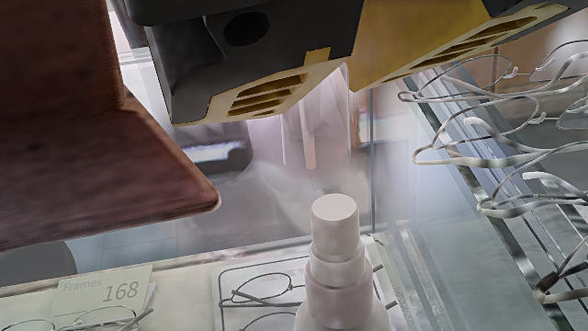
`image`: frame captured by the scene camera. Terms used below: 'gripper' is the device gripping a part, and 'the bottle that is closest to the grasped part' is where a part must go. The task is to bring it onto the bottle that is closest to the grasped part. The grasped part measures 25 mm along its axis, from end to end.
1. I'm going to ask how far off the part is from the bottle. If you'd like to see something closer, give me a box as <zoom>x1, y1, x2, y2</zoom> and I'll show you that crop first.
<zoom>160, 30, 400, 270</zoom>
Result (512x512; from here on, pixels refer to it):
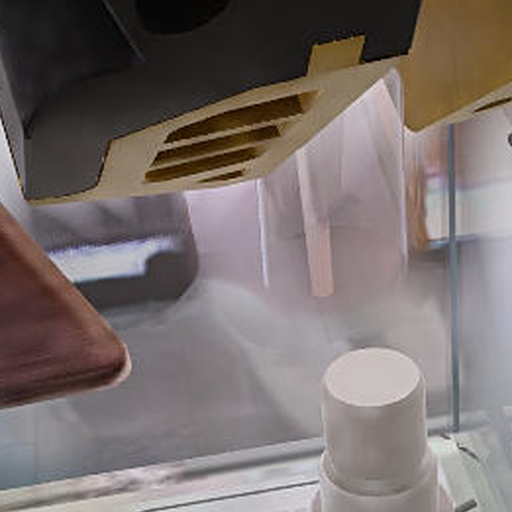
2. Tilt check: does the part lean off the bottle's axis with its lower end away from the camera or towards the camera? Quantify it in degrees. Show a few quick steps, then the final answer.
Lower end at (335, 268)
10 mm back along its center line: (331, 194)
If it were straight, that would be at (329, 191)
The difference has a component of 2.9 px towards the camera
At about 4.69 px/mm, that's 2.9 / 4.69 = 0.6 mm
Its upper end leans asin(0.6 / 10) = 3° that way, so its lower end points away from the camera
Answer: 3 degrees away
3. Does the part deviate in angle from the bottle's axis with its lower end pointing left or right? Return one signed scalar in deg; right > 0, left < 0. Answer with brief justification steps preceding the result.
Lower end at (335, 268)
10 mm back along its center line: (331, 194)
If it were straight, that would be at (329, 191)
The difference has a component of 2.1 px right
At about 9.21 px/mm, that's 2.1 / 9.21 = 0.2 mm
Its upper end leans asin(0.2 / 10) = 1° that way, so its lower end points left
Answer: -1
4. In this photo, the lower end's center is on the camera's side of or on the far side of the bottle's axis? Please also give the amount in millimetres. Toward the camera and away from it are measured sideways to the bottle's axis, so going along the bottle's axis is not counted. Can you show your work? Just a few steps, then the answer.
Lower end at (335, 268), bottle at (371, 376)
Gap along the axis ≈ 18.2 mm
Pushed straight on, it lands at (345, 394)
Its miss has a component of 16.5 px towards the camera
Scale that way ≈ 5.13 px/mm
Offset = 16.5 / 5.13 = 3.2 mm
Answer: 3.2 mm to the camera's side
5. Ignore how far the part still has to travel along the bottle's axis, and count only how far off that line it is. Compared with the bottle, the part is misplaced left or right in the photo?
Left
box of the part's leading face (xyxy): [262, 226, 408, 313]
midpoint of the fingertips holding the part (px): (308, 96)
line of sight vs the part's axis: 53 degrees
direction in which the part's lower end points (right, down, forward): [0.06, 0.79, 0.61]
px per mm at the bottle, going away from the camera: 5.1
